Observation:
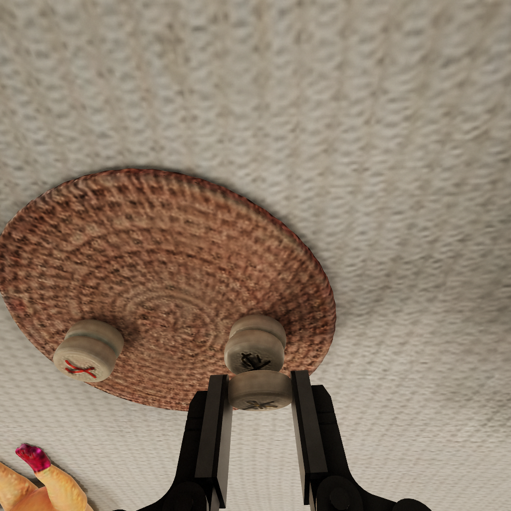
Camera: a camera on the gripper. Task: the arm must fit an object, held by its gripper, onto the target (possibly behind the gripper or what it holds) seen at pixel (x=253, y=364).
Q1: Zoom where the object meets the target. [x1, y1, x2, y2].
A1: [200, 310, 320, 430]
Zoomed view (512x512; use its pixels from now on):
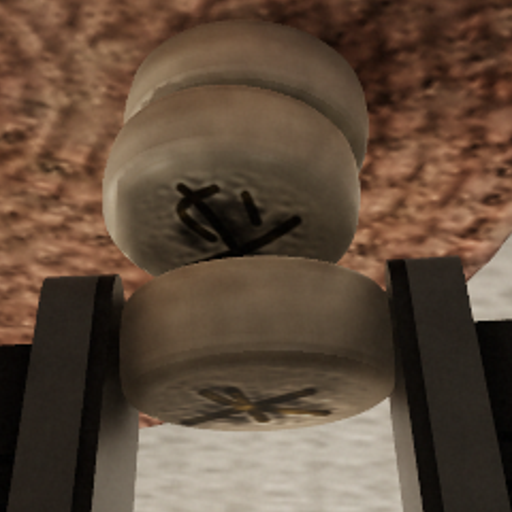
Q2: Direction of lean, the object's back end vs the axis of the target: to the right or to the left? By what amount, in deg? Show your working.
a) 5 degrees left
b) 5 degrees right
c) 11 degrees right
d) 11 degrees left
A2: Leading end at (256, 299)
10 mm back along its center line: (259, 411)
If it were straight, that would be at (251, 401)
The difference has a component of 8.8 px to the right
At about 11.06 px/mm, that's 8.8 / 11.06 = 0.8 mm
Its back end leans asin(0.8 / 10) = 5° that way, so its leading end points to the left
Answer: b
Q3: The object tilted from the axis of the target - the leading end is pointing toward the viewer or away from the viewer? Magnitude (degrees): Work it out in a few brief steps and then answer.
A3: If it were straight, the object would be seen about 58° from end-on
It's seen about 71° from end-on
Its back end leans 71 - 58 = 13° away from the viewer, so its leading end points toward the viewer
Answer: 13 degrees toward
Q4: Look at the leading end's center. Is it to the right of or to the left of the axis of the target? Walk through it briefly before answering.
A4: Leading end at (256, 299), target at (229, 231)
Gap along the axis ≈ 7.1 mm
Pushed straight on, it lands at (258, 235)
Its miss has a component of 29.9 px to the right
Scale that way ≈ 9.98 px/mm
Offset = 29.9 / 9.98 = 3.0 mm
Answer: right
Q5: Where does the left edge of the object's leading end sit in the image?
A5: (121, 302)
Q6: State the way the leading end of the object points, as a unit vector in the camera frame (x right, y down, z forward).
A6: [-0.02, -0.76, 0.65]
